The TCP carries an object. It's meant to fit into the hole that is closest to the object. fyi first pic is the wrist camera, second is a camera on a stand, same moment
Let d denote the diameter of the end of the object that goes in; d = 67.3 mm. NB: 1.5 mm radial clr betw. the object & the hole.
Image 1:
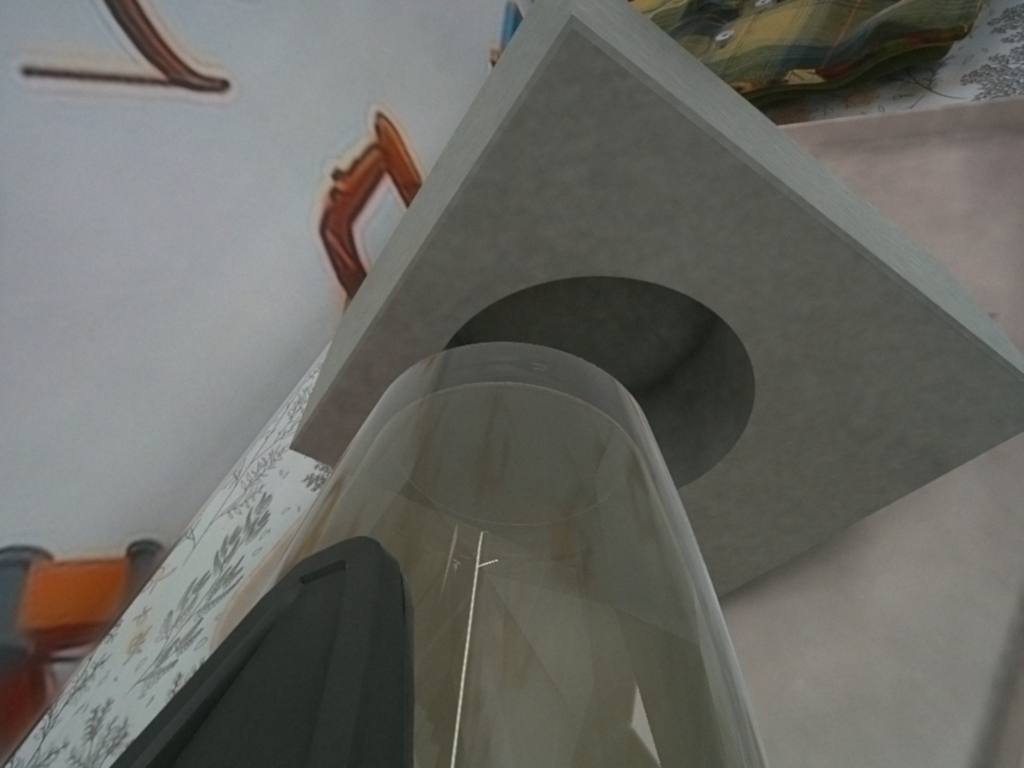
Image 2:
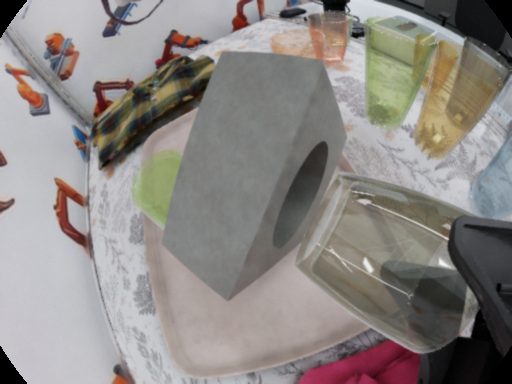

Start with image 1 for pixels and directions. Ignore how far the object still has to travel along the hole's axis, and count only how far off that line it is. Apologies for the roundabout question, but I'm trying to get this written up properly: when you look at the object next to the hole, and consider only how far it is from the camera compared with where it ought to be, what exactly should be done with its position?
Move it farther from the camera

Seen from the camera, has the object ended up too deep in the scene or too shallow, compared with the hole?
Too shallow

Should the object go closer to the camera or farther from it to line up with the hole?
Farther

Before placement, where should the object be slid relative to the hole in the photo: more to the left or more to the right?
It should be slid more to the right.

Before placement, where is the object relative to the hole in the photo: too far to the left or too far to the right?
It's too far to the left.
